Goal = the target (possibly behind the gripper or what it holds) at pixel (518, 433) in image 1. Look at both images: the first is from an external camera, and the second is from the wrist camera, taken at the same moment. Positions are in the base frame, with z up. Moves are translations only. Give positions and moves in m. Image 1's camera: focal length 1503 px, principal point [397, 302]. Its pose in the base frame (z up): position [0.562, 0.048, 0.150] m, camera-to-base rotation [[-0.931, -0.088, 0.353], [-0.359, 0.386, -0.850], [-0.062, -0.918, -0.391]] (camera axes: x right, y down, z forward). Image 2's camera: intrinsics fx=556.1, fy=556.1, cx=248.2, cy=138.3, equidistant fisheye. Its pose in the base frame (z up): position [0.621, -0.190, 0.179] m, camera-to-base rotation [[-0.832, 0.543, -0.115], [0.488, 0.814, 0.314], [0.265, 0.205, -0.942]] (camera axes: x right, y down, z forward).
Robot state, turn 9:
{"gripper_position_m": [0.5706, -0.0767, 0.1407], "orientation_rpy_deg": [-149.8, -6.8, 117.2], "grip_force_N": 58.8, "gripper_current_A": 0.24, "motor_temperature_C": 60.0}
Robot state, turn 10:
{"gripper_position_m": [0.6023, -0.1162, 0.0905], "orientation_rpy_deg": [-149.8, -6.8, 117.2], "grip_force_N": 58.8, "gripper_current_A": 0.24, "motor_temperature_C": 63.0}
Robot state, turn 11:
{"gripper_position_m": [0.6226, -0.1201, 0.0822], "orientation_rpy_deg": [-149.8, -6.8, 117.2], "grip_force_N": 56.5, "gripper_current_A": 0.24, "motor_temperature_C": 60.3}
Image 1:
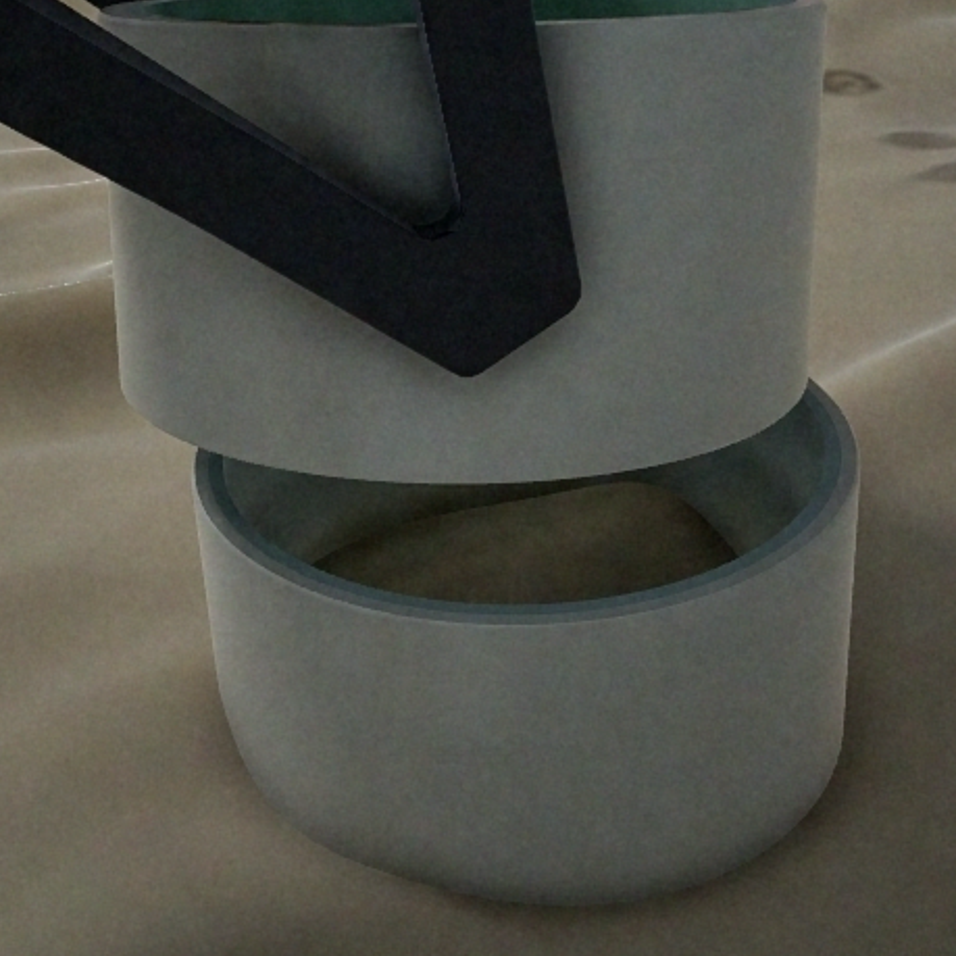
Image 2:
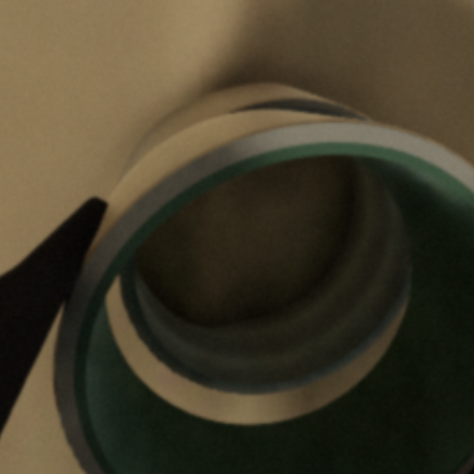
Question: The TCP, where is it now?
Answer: [0.6226, -0.1201, 0.0822]

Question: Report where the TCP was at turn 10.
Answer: [0.6023, -0.1162, 0.0905]

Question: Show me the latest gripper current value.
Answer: 0.24 A

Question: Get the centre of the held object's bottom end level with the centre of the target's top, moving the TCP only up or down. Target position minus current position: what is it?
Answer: [0.0000, 0.0000, -0.0086]

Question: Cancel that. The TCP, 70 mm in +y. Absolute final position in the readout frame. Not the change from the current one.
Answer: [0.6226, -0.0501, 0.0822]
